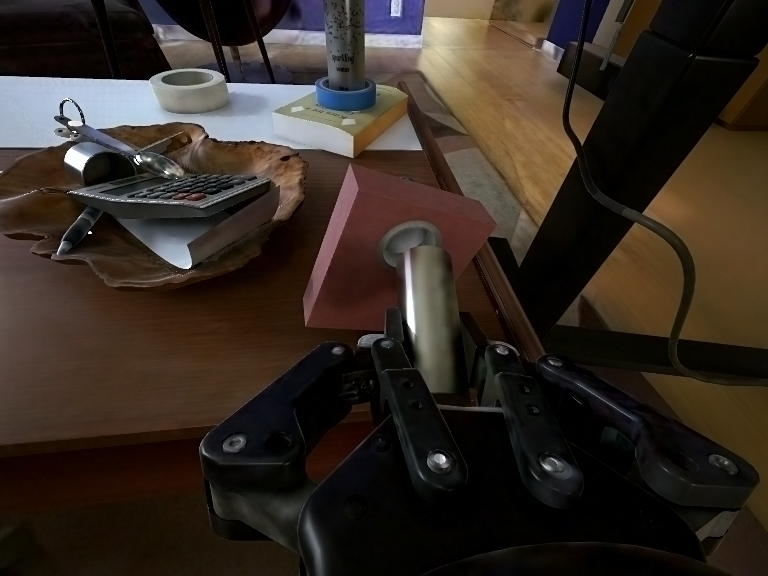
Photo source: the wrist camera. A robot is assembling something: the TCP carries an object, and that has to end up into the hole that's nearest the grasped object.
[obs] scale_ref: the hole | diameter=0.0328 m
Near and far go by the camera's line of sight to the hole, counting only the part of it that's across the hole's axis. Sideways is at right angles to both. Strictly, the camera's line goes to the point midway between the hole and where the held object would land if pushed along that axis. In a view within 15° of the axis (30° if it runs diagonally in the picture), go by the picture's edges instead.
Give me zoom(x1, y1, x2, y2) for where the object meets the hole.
zoom(320, 160, 620, 460)
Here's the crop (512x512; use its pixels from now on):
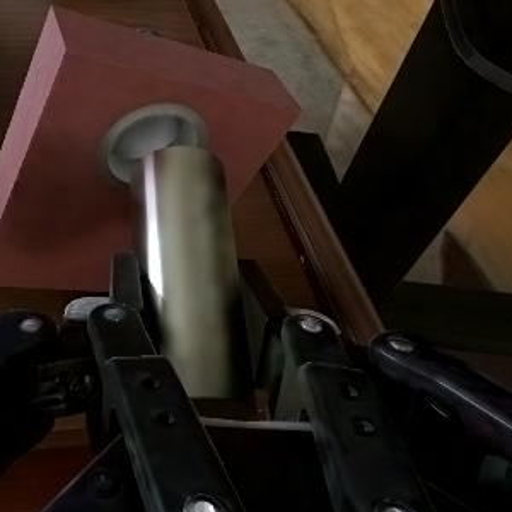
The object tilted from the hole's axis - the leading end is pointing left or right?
Right
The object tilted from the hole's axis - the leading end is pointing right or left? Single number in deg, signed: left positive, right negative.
-15
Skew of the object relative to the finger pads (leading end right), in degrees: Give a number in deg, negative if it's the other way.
-1
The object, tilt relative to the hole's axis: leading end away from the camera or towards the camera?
Towards
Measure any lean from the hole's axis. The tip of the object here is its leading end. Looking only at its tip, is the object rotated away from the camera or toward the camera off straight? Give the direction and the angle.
Toward the camera, 3°
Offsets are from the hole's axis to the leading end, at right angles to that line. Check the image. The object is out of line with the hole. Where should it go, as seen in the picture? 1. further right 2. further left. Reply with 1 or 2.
2
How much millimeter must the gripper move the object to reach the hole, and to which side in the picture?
4.0 mm to the left
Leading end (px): [177, 176]
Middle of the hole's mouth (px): [152, 151]
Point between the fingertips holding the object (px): [181, 281]
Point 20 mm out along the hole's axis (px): [169, 190]
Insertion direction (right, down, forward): [-0.23, -0.73, 0.64]
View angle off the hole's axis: 45°
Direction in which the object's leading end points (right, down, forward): [0.01, -0.84, 0.55]
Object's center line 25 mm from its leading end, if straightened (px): [201, 232]
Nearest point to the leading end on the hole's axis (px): [165, 180]
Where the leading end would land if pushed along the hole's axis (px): [163, 147]
